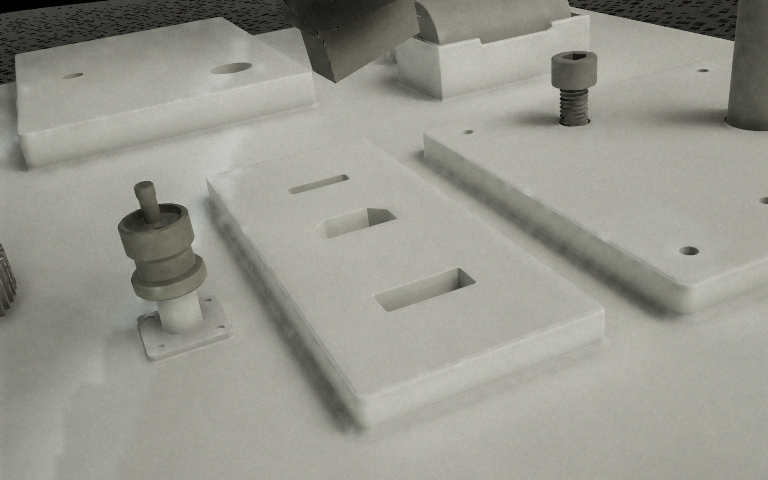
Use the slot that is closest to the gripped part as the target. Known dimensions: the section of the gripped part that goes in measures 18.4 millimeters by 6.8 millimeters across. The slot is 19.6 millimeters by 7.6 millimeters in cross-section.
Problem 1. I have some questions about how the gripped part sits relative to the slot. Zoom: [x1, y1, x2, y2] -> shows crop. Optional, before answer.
[180, 0, 600, 420]
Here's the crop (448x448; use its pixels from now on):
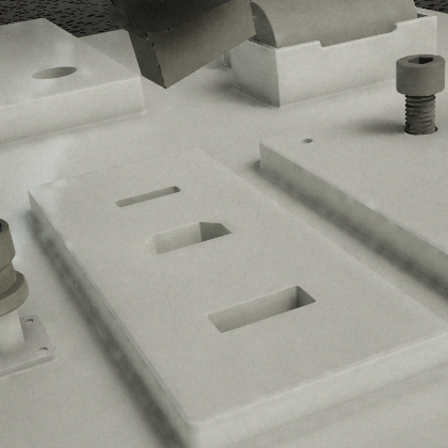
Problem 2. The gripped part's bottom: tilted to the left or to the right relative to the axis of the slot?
right
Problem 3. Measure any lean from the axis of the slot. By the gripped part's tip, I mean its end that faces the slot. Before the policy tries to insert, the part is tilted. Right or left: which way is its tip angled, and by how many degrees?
Right, 6.3 degrees
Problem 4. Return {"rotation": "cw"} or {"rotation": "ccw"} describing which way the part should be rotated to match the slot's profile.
{"rotation": "cw"}
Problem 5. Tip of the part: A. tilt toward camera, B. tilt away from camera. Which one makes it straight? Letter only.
A
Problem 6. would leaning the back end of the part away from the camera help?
yes
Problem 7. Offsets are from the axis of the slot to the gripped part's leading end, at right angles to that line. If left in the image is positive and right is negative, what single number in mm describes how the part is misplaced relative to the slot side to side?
+5.9 mm
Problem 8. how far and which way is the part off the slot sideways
5.9 mm left
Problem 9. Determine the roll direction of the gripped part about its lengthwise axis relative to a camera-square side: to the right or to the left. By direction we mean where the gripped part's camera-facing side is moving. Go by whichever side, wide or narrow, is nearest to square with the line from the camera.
right
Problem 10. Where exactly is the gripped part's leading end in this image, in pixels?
(199, 54)
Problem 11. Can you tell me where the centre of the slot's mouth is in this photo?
(260, 307)
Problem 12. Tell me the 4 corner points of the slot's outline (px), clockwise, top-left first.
(204, 314), (297, 284), (316, 301), (221, 332)
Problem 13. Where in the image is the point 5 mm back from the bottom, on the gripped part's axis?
(192, 26)
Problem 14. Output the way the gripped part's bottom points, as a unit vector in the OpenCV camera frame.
[0.20, 0.70, 0.68]
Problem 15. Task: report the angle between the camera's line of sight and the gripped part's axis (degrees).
60.7°
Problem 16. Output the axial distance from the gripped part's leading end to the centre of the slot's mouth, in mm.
47.9 mm
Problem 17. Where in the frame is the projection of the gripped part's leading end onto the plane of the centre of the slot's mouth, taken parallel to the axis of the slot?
(229, 311)
